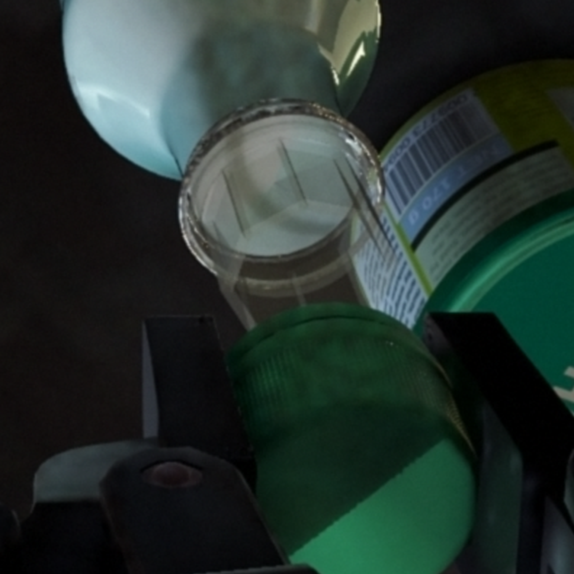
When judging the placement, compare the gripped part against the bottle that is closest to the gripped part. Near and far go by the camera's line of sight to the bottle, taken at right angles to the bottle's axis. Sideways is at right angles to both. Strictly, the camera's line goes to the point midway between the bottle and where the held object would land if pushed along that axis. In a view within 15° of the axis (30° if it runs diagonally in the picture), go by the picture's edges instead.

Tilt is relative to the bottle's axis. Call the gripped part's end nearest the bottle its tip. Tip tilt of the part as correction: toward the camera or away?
As correction, the tip should be tilted 6° toward the camera.
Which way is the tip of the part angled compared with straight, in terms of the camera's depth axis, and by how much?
Away from the camera, 6°
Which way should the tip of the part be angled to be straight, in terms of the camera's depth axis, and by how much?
Toward the camera, 6°
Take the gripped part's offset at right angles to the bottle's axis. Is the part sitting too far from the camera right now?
Yes
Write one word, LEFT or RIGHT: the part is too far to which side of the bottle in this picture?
LEFT
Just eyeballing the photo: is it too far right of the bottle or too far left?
It's too far left.
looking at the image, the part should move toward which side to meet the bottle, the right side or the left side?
the right side
